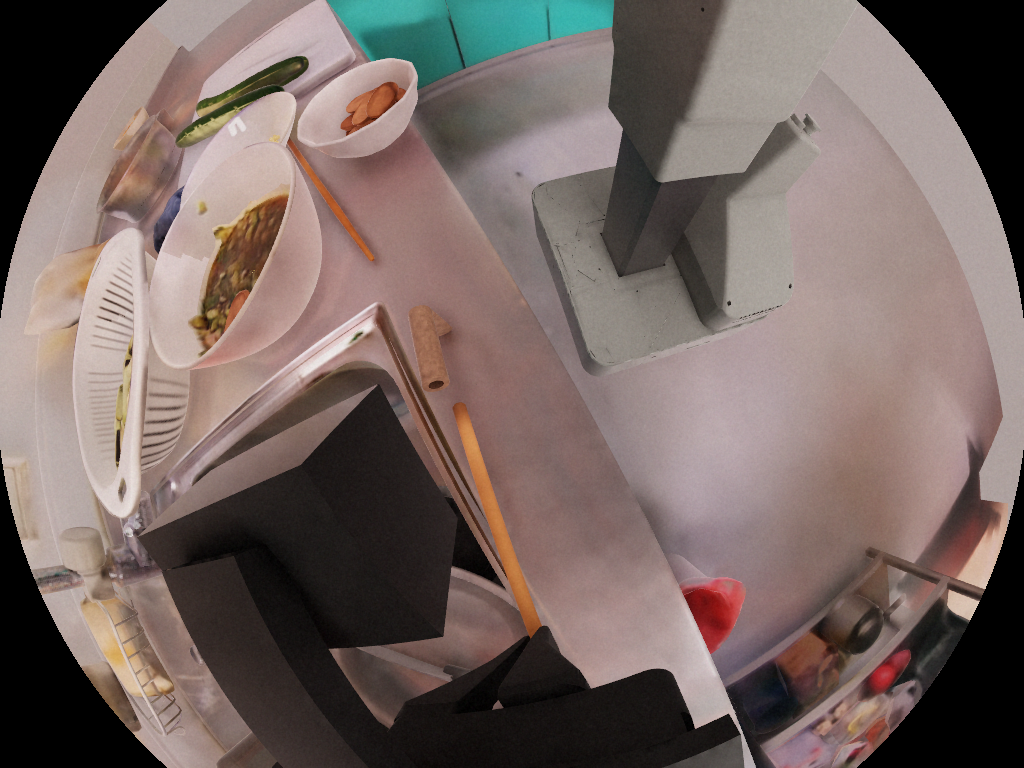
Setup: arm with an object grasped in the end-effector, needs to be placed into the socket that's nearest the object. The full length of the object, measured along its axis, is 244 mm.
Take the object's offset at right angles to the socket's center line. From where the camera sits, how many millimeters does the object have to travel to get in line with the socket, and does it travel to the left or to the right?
8.2 mm, to the left

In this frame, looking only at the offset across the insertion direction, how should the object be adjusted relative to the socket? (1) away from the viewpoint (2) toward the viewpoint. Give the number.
2

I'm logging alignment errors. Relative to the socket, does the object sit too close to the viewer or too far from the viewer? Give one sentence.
It sits too far from the viewer.

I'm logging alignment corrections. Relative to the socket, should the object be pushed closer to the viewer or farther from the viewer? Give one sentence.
It should be pushed closer to the viewer.
